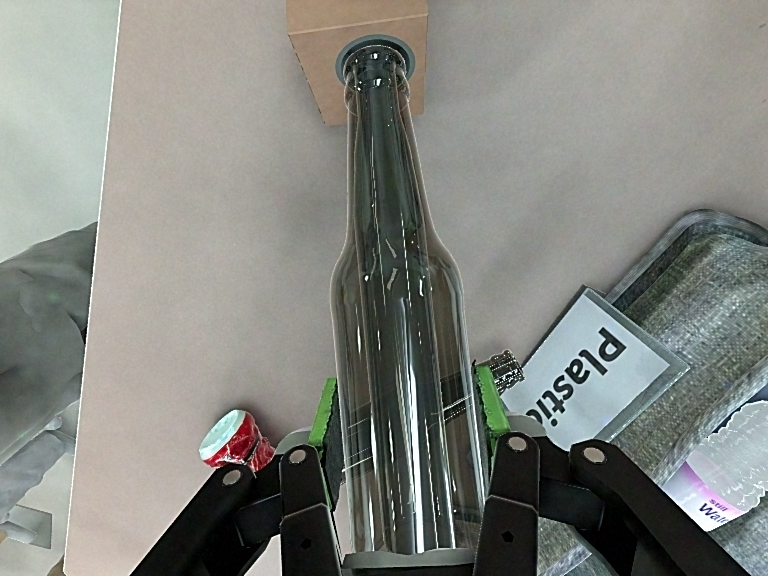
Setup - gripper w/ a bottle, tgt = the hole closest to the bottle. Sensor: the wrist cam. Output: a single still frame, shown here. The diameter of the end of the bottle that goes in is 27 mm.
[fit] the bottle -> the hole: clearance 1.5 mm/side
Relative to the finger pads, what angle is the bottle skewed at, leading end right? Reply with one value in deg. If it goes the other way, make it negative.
0
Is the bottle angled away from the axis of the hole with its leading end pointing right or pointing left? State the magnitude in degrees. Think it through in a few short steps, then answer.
Leading end at (374, 65)
50 mm back along its center line: (385, 184)
If it were straight, that would be at (383, 180)
The difference has a component of 1.7 px right
At about 2.51 px/mm, that's 1.7 / 2.51 = 0.7 mm
Its tail end leans asin(0.7 / 50) = 1° that way, so its leading end points left
Answer: 1° left
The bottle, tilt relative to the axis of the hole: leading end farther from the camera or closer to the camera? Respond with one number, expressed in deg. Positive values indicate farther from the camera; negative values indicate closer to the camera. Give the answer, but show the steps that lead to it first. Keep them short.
If it were straight, the bottle would be seen about 50° from end-on
It's seen about 55° from end-on
Its tail end leans 55 - 50 = 5° farther from the camera, so its leading end points closer to the camera
Answer: -5
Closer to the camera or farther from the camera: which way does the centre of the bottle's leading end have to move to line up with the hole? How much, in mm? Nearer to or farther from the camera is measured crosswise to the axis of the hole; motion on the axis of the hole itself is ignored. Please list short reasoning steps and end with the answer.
Leading end at (374, 65), hole at (375, 68)
Gap along the axis ≈ 4.4 mm
Pushed straight in, it lands at (373, 56)
Its miss has a component of 11.9 px closer to the camera
Scale that way ≈ 1.81 px/mm
Offset = 11.9 / 1.81 = 6.6 mm
Answer: 6.6 mm farther
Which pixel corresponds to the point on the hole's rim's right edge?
(410, 64)
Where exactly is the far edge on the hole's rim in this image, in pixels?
(377, 91)
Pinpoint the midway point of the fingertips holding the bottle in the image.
(406, 385)
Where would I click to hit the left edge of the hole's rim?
(341, 71)
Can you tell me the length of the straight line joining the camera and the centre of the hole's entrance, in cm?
18.1 cm
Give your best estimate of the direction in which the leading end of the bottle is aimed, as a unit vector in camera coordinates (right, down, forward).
[-0.09, -0.99, 0.06]
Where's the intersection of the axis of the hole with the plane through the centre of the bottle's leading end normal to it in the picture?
(376, 77)
